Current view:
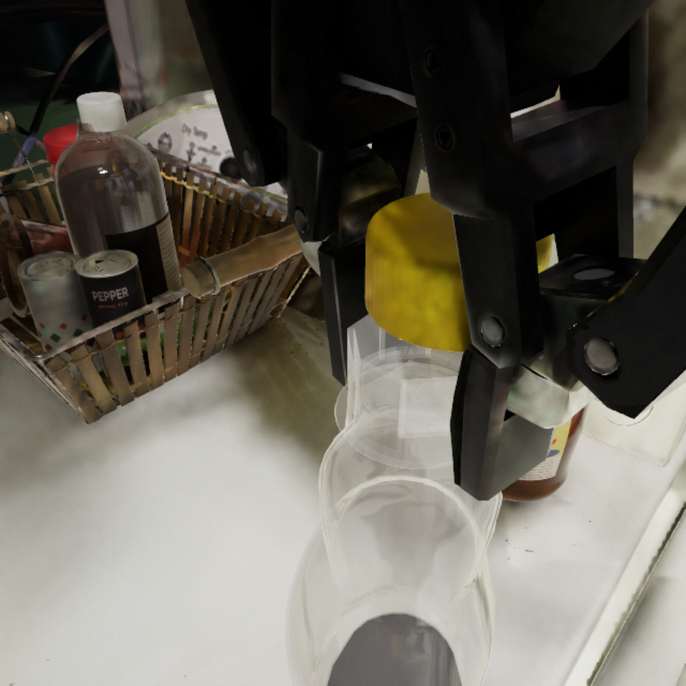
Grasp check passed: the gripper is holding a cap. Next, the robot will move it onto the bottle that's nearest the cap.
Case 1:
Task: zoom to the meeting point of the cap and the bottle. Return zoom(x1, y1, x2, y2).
zoom(300, 180, 620, 500)
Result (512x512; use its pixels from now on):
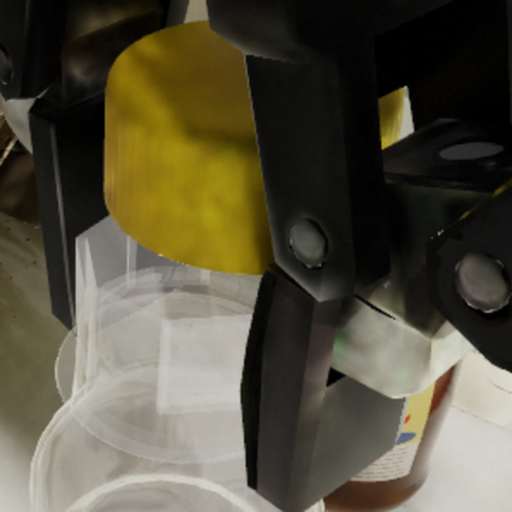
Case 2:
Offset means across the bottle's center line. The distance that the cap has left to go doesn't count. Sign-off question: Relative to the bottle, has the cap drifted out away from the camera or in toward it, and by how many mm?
Out away from the camera, 6.9 mm
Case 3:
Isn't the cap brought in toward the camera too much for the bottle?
No
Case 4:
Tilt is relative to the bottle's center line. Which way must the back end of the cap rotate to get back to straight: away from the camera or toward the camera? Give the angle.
Away from the camera, 1.6°
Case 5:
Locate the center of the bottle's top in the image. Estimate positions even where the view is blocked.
x=190, y=256
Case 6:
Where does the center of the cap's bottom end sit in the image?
x=243, y=194
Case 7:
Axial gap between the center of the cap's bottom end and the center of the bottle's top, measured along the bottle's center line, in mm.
5.2 mm
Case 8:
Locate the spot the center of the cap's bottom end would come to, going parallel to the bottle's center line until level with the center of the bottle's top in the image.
x=240, y=229
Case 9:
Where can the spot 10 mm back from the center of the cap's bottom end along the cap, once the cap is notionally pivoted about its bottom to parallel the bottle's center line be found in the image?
x=251, y=122
